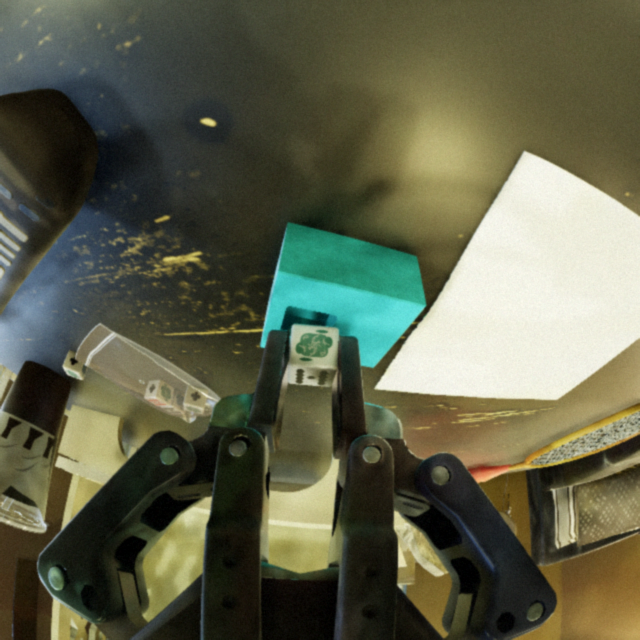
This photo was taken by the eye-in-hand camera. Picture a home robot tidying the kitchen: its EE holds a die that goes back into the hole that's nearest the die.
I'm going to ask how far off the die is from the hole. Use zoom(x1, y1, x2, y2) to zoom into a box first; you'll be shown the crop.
zoom(250, 270, 380, 400)
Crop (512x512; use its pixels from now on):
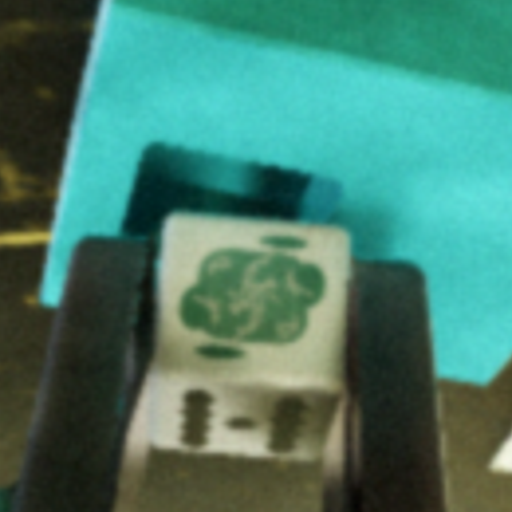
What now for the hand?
Tilt the die's back end 3 deg toward the camera, pivoting on its leading end. Turn it 9 deg clockwise, as seen from its back end. Move the die 2.8 mm left and 1.8 mm toward the camera. Then guide it straight in.
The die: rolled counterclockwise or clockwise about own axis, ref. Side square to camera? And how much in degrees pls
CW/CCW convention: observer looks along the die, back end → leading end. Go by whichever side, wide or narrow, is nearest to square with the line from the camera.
Clockwise, 3 deg
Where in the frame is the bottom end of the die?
(252, 259)
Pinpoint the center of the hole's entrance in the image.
(225, 218)
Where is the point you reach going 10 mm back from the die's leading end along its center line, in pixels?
(246, 359)
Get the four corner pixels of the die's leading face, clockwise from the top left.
(165, 204), (354, 220), (329, 308), (161, 293)
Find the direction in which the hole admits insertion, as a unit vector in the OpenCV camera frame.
[0.06, -0.80, 0.59]
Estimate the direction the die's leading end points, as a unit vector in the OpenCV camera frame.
[0.04, -0.84, 0.55]
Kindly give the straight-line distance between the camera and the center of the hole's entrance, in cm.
11.8 cm
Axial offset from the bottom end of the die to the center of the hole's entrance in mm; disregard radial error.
3.0 mm
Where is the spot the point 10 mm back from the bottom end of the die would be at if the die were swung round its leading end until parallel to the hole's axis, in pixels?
(245, 356)
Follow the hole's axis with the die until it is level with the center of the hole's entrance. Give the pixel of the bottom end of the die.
(254, 232)
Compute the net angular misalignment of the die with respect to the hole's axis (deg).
3 deg
